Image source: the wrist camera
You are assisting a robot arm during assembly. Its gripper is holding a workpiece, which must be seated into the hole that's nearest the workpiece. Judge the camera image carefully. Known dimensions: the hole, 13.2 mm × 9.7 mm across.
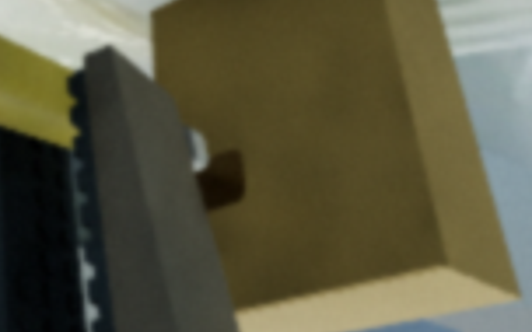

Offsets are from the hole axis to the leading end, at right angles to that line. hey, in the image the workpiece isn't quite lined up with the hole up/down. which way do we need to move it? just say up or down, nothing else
down
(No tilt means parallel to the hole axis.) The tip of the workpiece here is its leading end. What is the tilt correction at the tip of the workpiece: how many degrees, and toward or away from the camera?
19° toward the camera
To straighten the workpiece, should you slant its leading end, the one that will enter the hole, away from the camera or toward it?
toward
